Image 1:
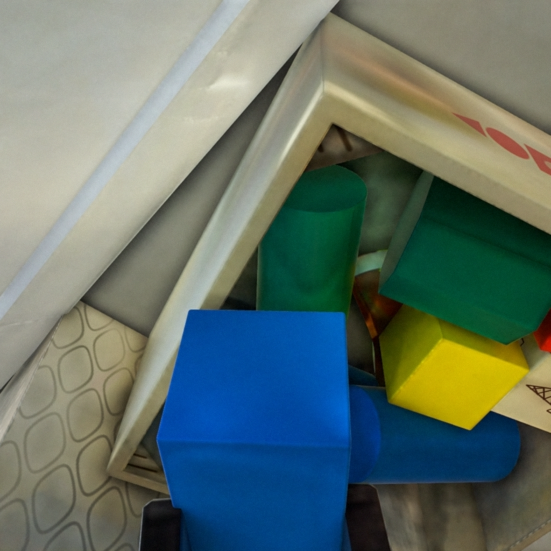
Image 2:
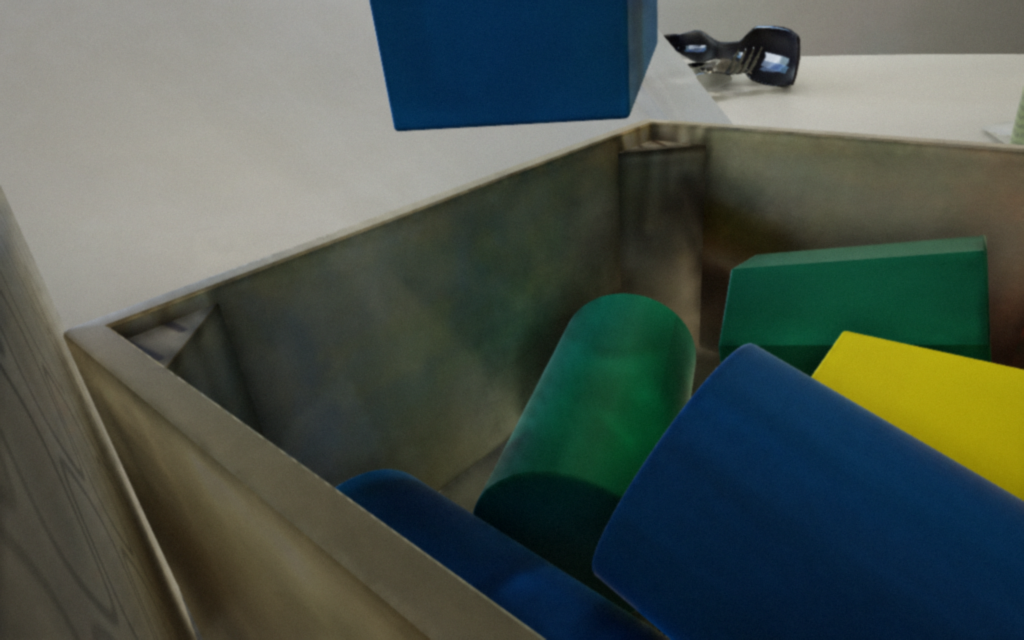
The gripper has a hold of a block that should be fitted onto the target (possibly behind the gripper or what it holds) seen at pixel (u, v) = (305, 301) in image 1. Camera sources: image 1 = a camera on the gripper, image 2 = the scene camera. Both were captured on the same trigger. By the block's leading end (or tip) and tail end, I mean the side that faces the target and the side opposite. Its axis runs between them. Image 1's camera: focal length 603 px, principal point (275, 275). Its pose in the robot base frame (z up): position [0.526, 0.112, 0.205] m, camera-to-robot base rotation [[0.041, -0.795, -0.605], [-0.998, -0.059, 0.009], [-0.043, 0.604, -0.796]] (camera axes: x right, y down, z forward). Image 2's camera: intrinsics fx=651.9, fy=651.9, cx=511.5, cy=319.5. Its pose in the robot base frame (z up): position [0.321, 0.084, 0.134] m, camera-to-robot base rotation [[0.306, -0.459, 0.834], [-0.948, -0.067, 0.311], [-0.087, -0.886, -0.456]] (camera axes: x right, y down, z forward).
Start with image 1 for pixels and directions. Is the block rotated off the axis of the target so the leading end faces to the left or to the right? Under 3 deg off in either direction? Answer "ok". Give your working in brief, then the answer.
Leading end at (271, 410)
20 mm back along its center line: (264, 495)
If it were straight, that would be at (265, 493)
The difference has a component of 1.4 px to the left
At about 5.29 px/mm, that's 1.4 / 5.29 = 0.3 mm
Its tail end leans asin(0.3 / 20) = 1° that way, so its leading end points to the right
So: ok

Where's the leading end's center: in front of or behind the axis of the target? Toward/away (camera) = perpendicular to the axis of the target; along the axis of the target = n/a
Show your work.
Image 1: leading end at (271, 410), target at (305, 301)
Image 2: leading end at (552, 79), target at (600, 363)
Let g be the gap along the axis, d the offset away from image 1's camera, and s the offset to the right in image 1
s ≈ -7.6 mm
In image 1 it looks 23.4 mm out along the axis: 0.64 g + 0.77 d + 0.03 s = 23.4
In image 2 it looks 44.3 mm out along the axis: 0.85 g - 0.51 d - 0.09 s = 44.3
Solving: g = 46.5 mm, d = -8.0 mm
So: in front

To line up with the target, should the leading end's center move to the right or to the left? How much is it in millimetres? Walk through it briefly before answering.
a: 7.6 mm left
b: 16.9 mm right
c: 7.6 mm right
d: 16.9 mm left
Leading end at (271, 410), target at (305, 301)
Gap along the axis ≈ 46.4 mm
Pushed straight on, it lands at (279, 278)
Its miss has a component of 27.2 px to the left
Scale that way ≈ 3.57 px/mm
Offset = 27.2 / 3.57 = 7.6 mm
So: c

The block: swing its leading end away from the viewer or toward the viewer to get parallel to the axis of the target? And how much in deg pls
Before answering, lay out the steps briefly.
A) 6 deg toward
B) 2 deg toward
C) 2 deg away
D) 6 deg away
If it were straight, the block would be seen about 50° from end-on
It's seen about 52° from end-on
Its tail end leans 52 - 50 = 2° away from the viewer, so its leading end points toward the viewer
So: C

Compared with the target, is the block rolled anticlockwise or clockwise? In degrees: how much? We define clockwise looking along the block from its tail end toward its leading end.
anticlockwise, 4 deg

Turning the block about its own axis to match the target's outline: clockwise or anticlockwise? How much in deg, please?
clockwise, 4 deg
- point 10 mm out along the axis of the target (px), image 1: (305, 325)
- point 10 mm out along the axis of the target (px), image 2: (598, 312)
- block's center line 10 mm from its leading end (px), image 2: (546, 9)
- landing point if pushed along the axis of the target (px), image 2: (566, 339)
